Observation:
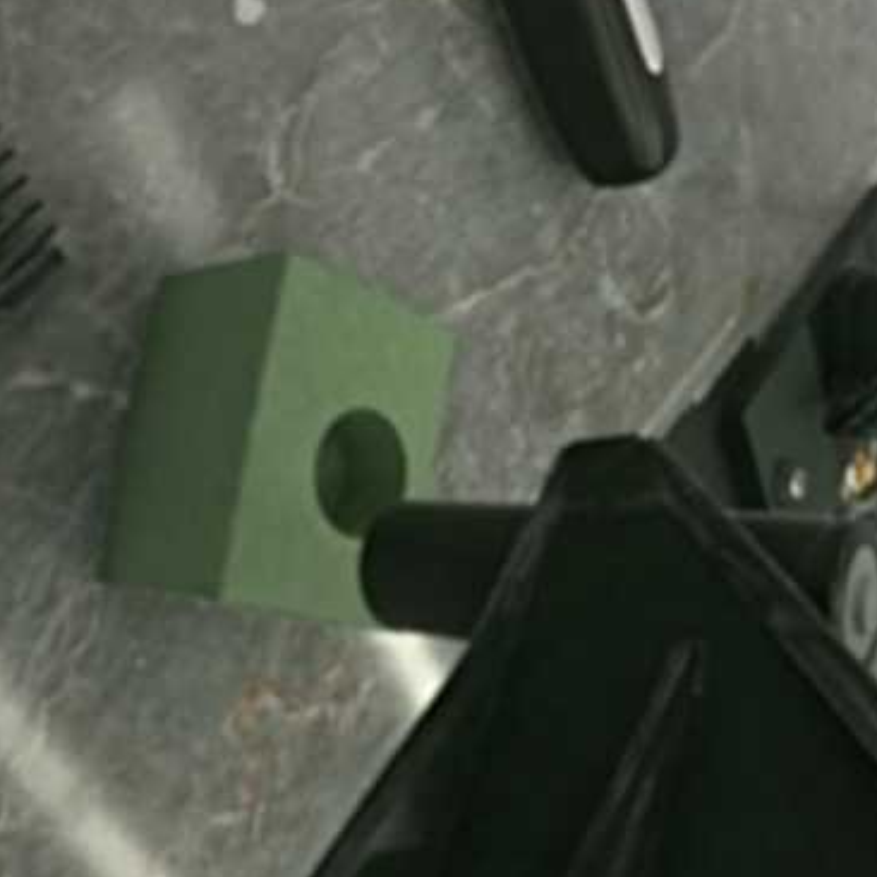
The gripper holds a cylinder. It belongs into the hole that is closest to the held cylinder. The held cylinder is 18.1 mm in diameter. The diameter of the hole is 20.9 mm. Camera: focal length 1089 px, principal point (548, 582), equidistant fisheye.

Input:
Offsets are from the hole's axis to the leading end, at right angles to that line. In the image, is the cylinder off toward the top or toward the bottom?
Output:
Bottom

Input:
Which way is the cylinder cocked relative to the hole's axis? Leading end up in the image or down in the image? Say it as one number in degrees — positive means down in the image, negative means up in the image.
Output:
0.5

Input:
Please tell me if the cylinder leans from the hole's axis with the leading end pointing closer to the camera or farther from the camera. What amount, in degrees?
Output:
1.2 degrees closer

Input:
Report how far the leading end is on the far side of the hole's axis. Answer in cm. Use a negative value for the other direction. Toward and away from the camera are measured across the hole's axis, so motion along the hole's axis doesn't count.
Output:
-1.21
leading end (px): (400, 565)
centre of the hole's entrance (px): (362, 473)
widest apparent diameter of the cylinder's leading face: 133 px
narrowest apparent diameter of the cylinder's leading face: 89 px
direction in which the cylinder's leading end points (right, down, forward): [-0.82, -0.07, 0.56]
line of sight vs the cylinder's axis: 47.8 degrees
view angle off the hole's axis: 44.3 degrees
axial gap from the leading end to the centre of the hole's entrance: 2.09 cm
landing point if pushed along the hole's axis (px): (299, 555)
